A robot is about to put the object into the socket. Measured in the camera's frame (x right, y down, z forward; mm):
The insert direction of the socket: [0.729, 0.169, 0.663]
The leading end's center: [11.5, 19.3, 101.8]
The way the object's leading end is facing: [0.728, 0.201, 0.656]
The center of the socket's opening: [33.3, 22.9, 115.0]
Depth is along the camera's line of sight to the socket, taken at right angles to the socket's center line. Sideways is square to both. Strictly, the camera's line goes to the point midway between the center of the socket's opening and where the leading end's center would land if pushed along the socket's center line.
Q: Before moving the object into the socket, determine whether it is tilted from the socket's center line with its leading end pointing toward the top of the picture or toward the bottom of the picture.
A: down
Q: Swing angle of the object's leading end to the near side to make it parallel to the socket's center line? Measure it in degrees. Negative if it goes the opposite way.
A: -0.1
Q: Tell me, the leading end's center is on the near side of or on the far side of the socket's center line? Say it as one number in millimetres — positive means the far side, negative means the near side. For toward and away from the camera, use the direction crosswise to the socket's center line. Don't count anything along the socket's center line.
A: 4.9
